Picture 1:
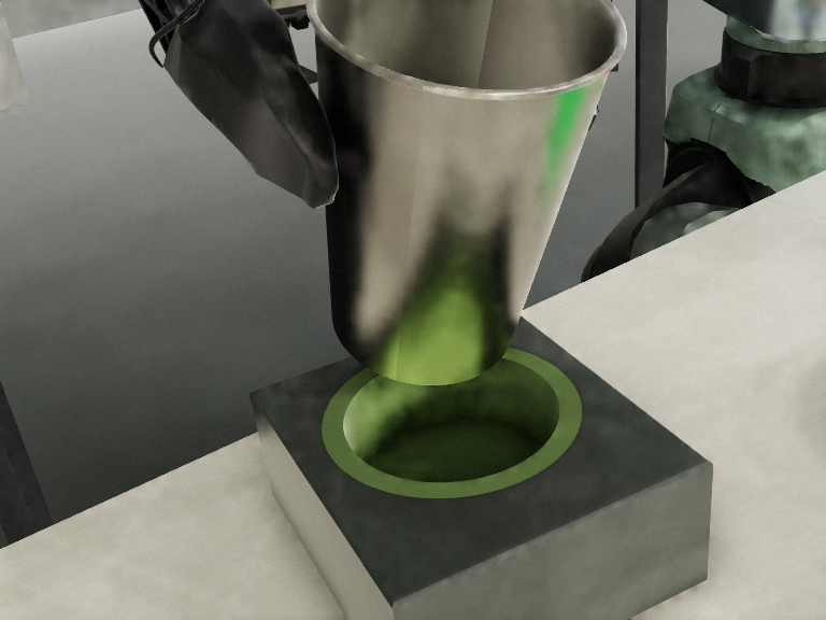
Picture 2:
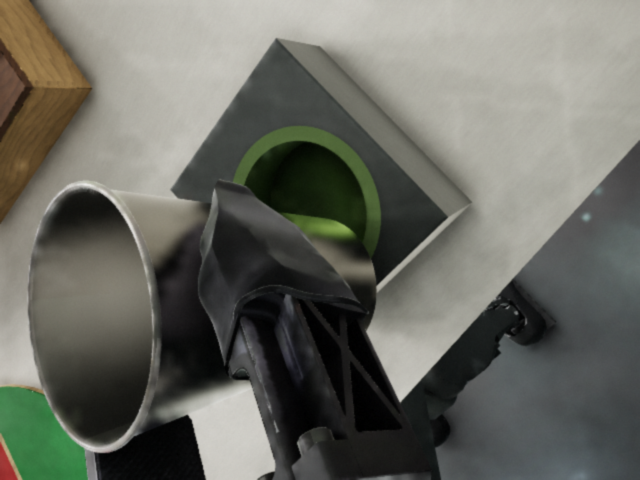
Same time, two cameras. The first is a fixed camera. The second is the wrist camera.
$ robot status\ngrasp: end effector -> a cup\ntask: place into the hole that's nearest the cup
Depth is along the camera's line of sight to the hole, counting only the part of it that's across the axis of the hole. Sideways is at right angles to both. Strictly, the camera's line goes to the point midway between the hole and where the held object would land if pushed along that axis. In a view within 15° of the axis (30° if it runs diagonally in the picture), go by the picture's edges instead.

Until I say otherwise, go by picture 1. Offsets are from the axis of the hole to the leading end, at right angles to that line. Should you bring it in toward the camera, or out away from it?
In toward the camera
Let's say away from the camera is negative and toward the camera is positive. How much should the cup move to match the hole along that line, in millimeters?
+25 mm
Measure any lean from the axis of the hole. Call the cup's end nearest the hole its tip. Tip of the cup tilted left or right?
Left
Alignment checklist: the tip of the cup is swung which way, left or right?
left
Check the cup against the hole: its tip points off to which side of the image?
Left
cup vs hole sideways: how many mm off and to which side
4 mm, left
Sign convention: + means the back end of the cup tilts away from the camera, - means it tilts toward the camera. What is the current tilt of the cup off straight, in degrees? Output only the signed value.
-14
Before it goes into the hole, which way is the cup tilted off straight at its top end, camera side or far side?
Camera side
